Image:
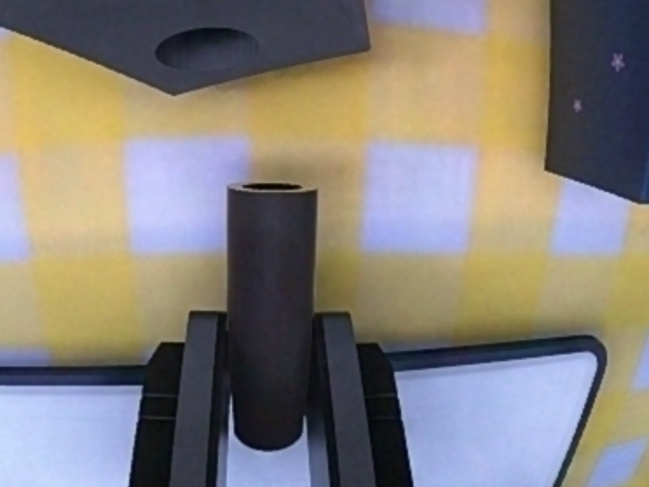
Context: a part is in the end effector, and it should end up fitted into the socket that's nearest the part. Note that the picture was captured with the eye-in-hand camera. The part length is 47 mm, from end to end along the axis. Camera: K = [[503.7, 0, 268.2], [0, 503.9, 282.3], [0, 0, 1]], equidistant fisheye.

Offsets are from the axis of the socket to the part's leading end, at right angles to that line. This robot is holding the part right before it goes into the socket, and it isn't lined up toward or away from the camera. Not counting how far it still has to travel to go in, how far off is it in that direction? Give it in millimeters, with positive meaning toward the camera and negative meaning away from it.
-9.0 mm

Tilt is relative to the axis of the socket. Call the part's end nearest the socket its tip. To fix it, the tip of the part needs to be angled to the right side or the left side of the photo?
It needs to be angled to the left side.

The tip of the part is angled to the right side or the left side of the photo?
It is angled to the right side.

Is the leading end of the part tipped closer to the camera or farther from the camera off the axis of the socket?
Closer

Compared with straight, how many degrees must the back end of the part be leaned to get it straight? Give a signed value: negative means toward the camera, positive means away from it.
-14°
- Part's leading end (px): (272, 184)
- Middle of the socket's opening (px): (207, 50)
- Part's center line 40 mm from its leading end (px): (269, 401)
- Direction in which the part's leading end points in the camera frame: [0.01, -0.96, -0.27]
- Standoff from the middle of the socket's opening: 20.8 mm
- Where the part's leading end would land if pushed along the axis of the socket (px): (263, 68)
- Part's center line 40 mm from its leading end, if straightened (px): (288, 421)
